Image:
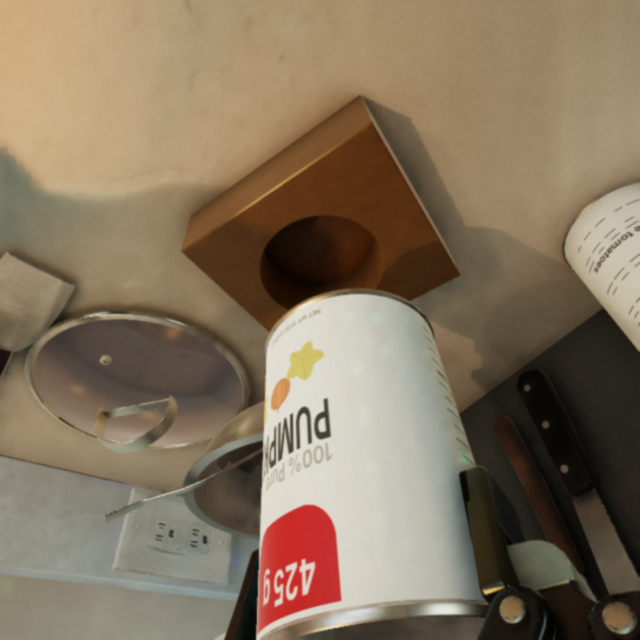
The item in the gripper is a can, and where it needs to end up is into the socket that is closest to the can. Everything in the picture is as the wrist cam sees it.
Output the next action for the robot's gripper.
Move the can 8.2 mm to the left and 17.4 mm away from the viewer. Then push it straight in.
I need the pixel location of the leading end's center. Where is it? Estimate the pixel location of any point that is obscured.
(349, 352)
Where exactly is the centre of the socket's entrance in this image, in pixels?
(322, 270)
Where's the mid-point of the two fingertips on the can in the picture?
(373, 507)
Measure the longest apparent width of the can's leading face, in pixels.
169 px
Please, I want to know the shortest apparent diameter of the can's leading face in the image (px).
114 px
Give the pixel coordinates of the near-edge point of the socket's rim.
(313, 216)
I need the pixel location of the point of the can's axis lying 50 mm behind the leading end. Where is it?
(363, 452)
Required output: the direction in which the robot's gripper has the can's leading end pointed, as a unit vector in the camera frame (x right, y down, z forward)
[-0.06, -0.69, 0.72]
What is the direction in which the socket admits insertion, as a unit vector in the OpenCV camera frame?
[-0.07, -0.68, 0.73]
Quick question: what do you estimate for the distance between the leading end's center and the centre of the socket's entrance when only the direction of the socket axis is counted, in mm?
86.8 mm
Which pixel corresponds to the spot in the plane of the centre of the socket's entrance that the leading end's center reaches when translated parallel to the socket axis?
(332, 245)
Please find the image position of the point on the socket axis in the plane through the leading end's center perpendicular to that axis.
(335, 379)
